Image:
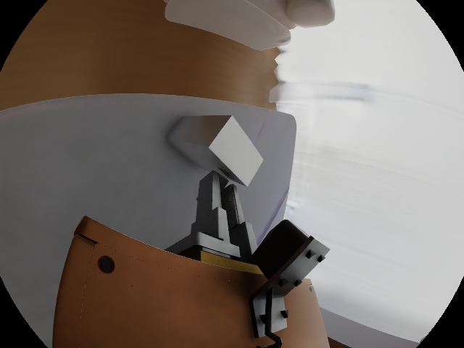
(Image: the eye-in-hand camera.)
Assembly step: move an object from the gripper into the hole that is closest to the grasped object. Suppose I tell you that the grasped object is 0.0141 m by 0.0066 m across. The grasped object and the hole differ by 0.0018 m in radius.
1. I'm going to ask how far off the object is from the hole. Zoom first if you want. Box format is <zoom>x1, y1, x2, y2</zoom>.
<zoom>180, 130, 280, 230</zoom>
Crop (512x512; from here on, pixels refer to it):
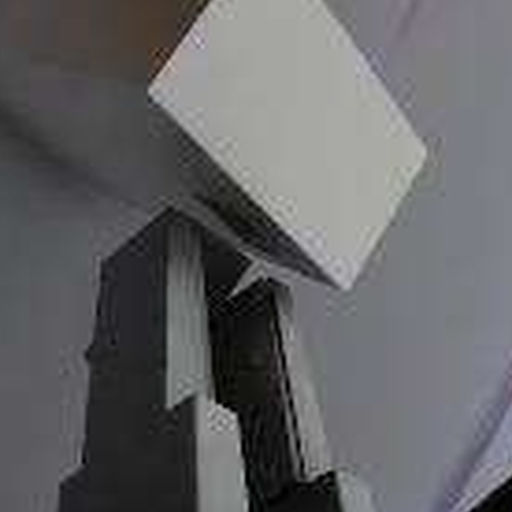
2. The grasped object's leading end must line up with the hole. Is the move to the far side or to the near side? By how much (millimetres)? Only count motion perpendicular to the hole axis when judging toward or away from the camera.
Unclear from this view: probably between 2 mm to the near side and 11 mm to the far side. I'd look again from closer, or from another side.
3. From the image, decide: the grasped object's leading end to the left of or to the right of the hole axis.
Left
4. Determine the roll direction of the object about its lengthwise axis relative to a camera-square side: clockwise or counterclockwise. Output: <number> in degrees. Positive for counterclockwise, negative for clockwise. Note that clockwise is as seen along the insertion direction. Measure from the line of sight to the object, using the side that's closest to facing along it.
-33
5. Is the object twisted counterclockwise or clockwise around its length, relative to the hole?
Counterclockwise
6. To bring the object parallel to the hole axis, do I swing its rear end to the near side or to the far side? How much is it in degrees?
9 degrees to the near side
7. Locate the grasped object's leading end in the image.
(220, 237)
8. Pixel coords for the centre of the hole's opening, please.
(240, 226)
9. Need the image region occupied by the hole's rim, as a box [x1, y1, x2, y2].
[192, 192, 280, 256]
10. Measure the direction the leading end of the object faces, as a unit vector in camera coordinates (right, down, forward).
[0.56, -0.83, 0.06]
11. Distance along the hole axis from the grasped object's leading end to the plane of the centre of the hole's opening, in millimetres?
4 mm
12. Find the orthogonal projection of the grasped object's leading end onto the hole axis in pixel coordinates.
(228, 245)
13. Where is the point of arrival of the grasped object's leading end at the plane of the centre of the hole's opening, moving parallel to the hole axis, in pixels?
(232, 219)
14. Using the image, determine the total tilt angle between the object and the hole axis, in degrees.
9
